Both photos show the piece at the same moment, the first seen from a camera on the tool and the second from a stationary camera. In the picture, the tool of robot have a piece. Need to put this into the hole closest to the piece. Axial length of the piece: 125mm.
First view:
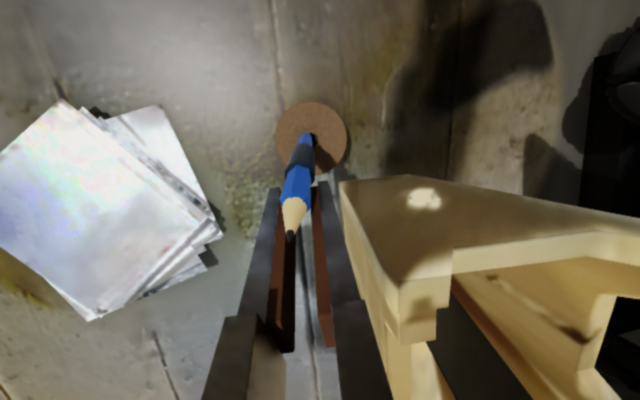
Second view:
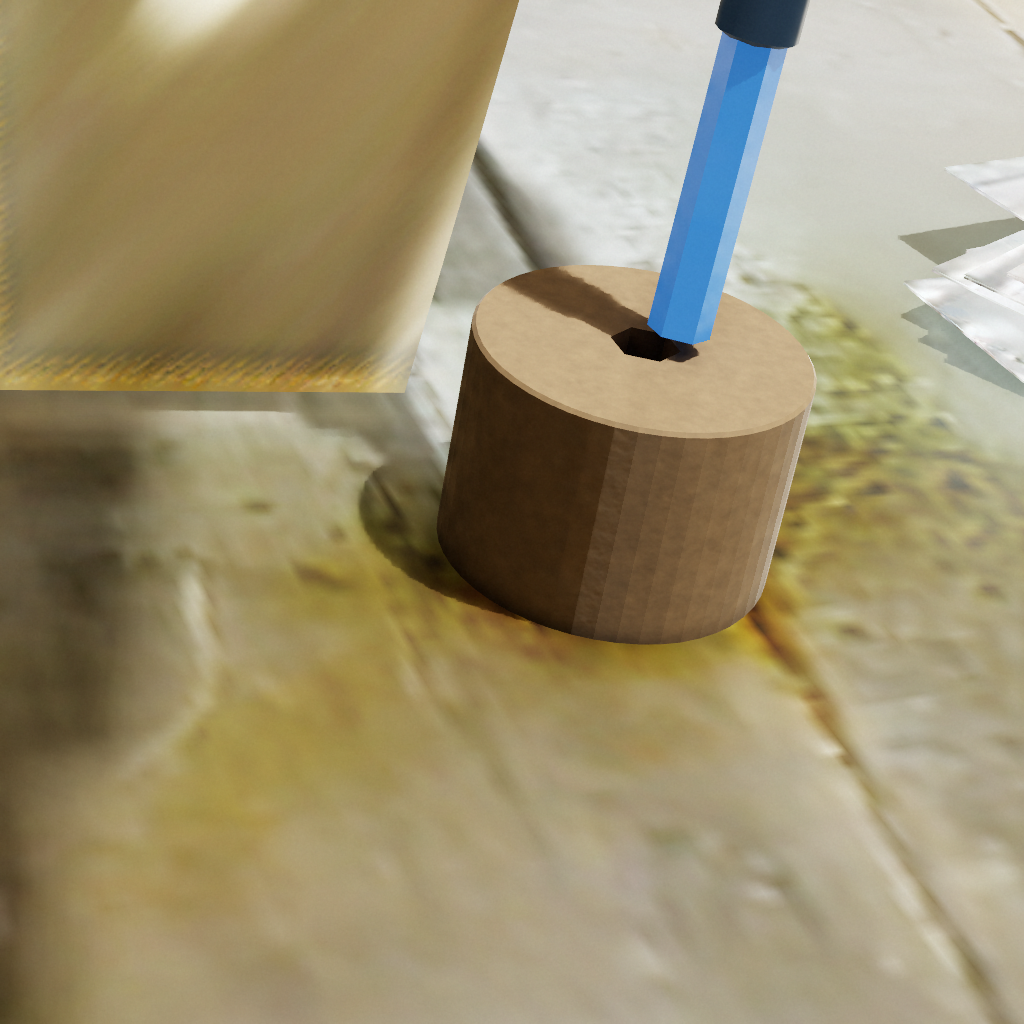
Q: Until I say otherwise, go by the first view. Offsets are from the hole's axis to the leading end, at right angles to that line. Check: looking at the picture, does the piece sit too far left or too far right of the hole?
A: Too far left
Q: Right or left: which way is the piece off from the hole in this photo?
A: It's off to the left.
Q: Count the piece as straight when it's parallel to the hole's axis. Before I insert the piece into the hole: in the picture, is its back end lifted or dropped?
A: Dropped
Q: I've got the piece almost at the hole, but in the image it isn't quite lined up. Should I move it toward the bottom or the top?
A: bottom
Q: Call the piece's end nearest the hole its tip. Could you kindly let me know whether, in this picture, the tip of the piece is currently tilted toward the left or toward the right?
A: The tip is tilted toward the right.
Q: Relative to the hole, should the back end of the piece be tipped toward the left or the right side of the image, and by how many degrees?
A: Toward the right side, 5 degrees
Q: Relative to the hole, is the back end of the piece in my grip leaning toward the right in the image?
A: No
